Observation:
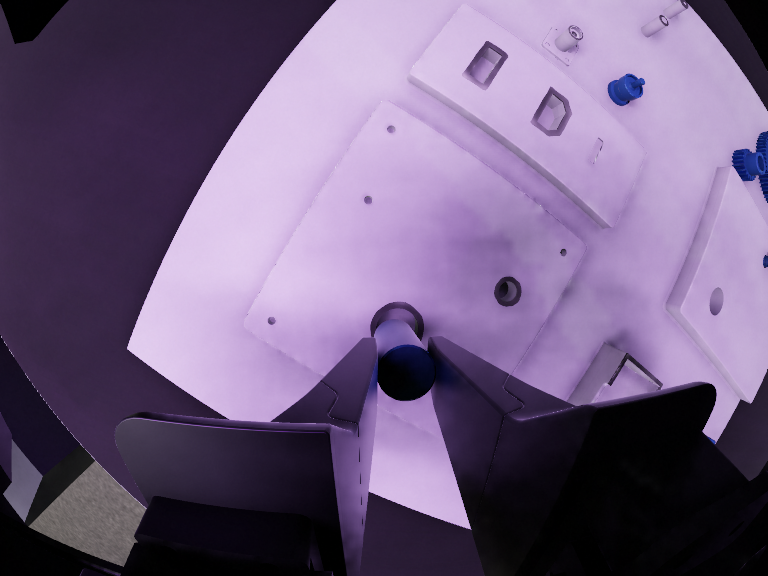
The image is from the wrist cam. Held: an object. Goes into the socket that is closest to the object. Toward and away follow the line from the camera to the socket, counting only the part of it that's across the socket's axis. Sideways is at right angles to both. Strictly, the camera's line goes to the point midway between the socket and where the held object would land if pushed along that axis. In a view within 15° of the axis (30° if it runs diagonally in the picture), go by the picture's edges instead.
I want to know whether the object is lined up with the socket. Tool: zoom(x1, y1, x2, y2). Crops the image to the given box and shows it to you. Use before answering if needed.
zoom(310, 290, 470, 450)
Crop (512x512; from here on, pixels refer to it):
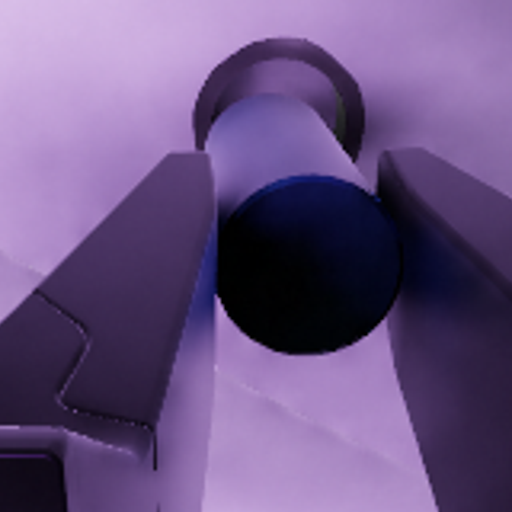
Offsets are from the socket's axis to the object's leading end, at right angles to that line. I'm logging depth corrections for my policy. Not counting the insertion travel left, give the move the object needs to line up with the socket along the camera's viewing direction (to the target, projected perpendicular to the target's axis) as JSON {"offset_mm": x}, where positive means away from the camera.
{"offset_mm": -2.4}
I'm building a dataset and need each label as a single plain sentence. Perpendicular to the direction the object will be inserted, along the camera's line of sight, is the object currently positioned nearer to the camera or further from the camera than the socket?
It is positioned further from the camera.
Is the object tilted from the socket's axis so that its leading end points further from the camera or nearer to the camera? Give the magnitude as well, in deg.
5° further
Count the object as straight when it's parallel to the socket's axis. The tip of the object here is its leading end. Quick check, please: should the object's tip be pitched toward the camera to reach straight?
Yes
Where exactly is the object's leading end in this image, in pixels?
[268, 156]
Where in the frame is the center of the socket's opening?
[279, 125]
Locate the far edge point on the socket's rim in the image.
[304, 185]
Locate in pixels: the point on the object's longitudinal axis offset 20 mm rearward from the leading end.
[281, 191]
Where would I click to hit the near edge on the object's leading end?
[243, 97]
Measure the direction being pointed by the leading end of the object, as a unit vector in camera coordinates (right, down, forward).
[-0.05, -0.05, 1.00]
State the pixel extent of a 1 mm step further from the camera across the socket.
7.7
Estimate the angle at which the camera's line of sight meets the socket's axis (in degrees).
15
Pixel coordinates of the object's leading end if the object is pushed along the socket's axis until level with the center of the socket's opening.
[266, 151]
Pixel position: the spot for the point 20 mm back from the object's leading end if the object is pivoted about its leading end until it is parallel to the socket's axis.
[287, 205]
